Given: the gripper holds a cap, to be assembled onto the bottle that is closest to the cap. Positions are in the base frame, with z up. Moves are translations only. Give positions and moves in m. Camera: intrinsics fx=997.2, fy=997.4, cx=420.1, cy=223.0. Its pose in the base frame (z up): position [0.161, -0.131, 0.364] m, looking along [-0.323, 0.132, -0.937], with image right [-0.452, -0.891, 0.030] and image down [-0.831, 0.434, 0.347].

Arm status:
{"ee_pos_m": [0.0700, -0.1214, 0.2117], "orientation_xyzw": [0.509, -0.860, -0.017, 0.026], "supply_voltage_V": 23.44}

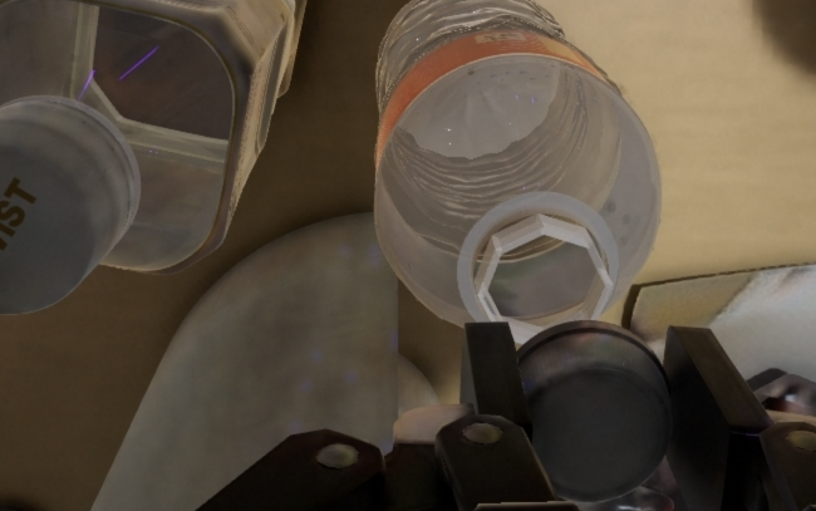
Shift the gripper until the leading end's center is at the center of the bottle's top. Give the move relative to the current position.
[0.0135, -0.0020, -0.0172]
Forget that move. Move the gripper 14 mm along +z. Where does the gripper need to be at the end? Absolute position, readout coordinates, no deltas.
[0.0700, -0.1214, 0.2257]
